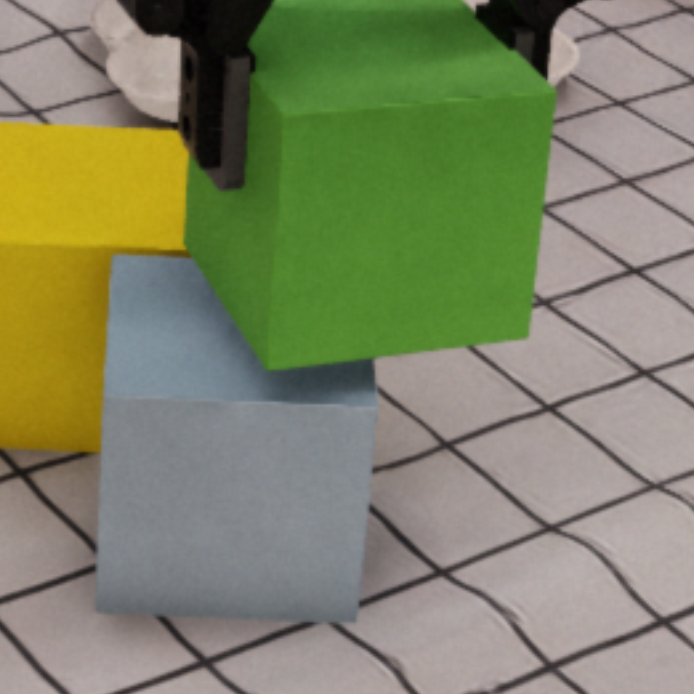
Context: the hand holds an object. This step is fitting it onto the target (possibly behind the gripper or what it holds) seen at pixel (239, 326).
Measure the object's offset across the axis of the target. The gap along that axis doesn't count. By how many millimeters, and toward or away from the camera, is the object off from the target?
7.3 mm away from the camera.
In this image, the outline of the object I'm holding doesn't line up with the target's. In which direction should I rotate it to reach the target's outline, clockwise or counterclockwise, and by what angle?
Clockwise, 18°.
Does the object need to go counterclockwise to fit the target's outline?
No
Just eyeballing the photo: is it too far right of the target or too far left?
It's too far right.
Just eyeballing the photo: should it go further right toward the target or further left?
It should go further left.
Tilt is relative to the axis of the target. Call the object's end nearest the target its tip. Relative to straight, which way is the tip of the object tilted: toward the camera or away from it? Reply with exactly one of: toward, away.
toward
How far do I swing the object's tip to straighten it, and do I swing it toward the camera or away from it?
3°, away from the camera
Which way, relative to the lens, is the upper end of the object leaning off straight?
Away from the lens
